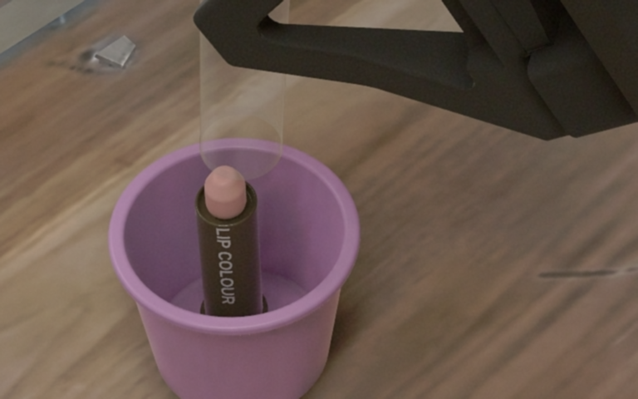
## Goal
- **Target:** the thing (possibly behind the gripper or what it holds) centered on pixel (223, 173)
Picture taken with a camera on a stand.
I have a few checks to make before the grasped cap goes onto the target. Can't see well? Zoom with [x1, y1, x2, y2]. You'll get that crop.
[140, 30, 360, 250]
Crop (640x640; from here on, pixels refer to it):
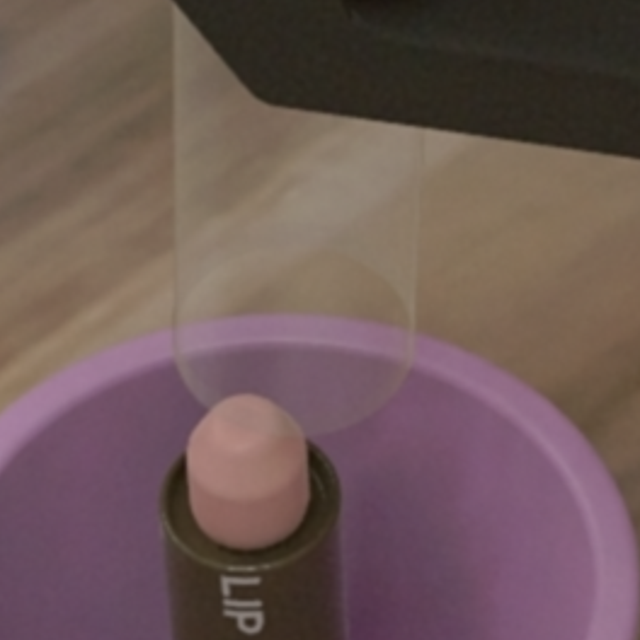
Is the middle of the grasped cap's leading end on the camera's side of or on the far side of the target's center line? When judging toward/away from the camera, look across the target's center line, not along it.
camera's side
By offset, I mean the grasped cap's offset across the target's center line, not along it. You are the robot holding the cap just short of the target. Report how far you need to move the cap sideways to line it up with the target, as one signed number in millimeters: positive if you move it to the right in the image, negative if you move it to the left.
-4.4 mm
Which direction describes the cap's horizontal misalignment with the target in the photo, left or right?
Right
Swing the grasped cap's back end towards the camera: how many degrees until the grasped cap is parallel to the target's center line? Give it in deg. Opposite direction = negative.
-1
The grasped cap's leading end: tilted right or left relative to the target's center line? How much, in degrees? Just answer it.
left, 3 degrees
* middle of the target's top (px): [243, 418]
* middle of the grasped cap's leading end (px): [294, 340]
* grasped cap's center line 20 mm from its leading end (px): [298, 164]
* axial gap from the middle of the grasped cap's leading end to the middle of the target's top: 13.2 mm
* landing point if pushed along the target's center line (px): [300, 450]
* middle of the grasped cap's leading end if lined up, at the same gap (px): [235, 307]
